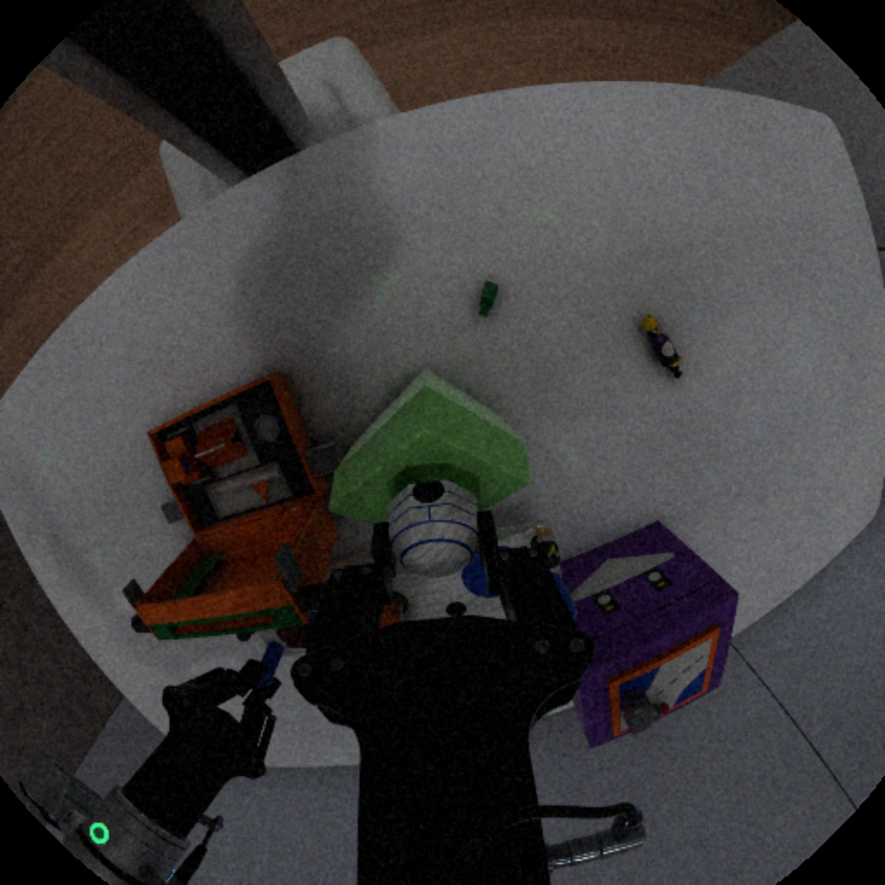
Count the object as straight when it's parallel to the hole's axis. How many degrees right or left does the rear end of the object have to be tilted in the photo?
2° left.
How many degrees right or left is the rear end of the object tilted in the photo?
2° right.
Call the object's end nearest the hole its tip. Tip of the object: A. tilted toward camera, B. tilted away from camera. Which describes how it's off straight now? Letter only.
B
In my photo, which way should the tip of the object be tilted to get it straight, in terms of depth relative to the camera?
Toward the camera
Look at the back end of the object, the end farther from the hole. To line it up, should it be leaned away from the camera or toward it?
Away
